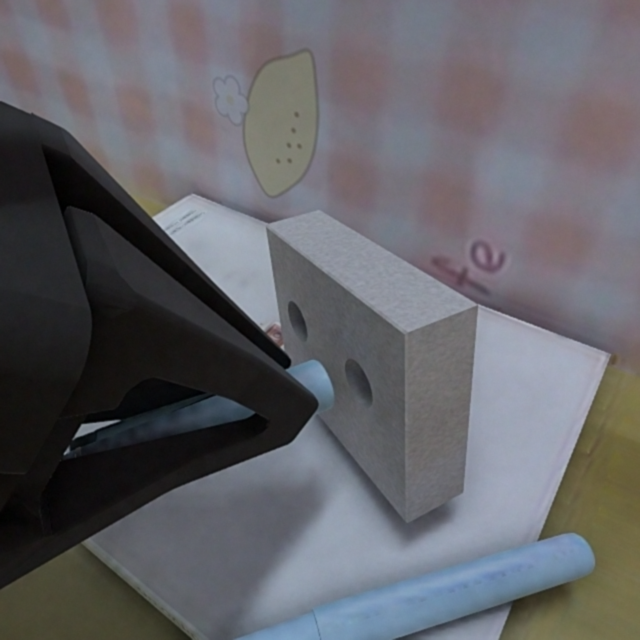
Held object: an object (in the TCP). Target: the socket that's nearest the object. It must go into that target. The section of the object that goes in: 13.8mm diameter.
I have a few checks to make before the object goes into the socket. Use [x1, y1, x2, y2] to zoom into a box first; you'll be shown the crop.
[170, 260, 400, 490]
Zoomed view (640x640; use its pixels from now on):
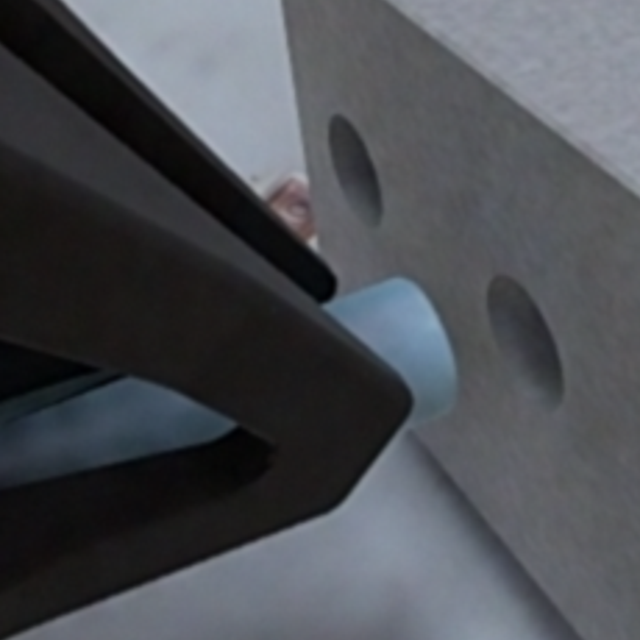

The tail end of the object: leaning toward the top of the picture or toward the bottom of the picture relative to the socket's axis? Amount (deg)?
Up, 0.6°

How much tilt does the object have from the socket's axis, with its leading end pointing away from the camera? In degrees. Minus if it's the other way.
-0.9

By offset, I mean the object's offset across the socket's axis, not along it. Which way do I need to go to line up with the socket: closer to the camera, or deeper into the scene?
Deeper into the scene.

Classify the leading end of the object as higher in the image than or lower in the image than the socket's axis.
Higher

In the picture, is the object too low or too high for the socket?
It's too high in the picture.

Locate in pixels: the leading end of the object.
(426, 343)

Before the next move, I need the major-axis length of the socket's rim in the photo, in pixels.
148 px

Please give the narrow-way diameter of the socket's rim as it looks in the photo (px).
55 px

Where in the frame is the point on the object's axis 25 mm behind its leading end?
(180, 439)

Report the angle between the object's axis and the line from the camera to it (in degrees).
72.2°

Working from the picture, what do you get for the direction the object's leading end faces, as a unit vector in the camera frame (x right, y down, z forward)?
[0.89, -0.31, 0.34]

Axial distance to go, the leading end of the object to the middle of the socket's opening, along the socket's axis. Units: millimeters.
11 mm

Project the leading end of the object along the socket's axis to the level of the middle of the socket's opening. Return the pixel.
(526, 302)
